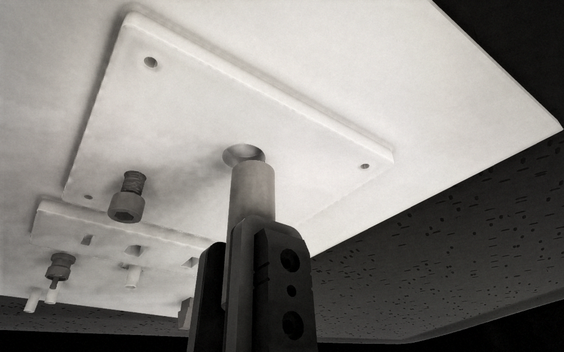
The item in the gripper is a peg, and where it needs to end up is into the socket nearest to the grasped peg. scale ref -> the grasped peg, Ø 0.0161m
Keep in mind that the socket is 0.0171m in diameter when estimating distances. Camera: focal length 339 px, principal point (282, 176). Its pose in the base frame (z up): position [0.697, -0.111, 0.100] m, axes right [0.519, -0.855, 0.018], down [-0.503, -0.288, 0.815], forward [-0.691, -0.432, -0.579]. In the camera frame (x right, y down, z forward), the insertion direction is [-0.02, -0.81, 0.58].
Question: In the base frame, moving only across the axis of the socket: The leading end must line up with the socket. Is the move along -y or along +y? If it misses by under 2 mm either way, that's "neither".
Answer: neither

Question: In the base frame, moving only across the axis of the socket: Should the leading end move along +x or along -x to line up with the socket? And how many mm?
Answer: -x, 6 mm

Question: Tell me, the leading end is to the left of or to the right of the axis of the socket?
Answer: Right

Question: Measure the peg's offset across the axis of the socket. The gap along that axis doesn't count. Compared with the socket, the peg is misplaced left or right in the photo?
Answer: Right

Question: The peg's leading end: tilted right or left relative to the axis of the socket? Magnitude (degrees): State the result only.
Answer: 0°

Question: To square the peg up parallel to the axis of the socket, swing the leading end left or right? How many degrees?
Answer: 0°

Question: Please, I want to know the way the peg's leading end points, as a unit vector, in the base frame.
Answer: [-0.01, 0.00, -1.00]

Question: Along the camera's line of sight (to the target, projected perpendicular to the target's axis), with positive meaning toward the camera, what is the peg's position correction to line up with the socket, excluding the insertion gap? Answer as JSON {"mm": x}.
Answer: {"mm": -5}

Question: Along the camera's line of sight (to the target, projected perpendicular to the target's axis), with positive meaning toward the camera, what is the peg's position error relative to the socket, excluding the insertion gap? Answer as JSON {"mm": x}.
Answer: {"mm": 5}

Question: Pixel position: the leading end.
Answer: (253, 172)

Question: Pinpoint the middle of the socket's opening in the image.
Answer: (243, 158)

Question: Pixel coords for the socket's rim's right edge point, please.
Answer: (265, 159)

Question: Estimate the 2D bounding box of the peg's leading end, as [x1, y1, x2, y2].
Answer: [231, 159, 274, 184]

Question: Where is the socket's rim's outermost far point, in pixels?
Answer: (243, 170)

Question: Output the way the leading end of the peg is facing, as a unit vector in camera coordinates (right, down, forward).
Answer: [-0.02, -0.81, 0.58]

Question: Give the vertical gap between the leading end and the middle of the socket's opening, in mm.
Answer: 11 mm

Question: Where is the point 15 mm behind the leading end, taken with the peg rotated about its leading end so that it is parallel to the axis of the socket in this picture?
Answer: (252, 207)

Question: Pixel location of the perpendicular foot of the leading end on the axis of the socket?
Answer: (242, 179)

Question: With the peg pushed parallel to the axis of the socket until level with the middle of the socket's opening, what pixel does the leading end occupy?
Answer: (254, 150)
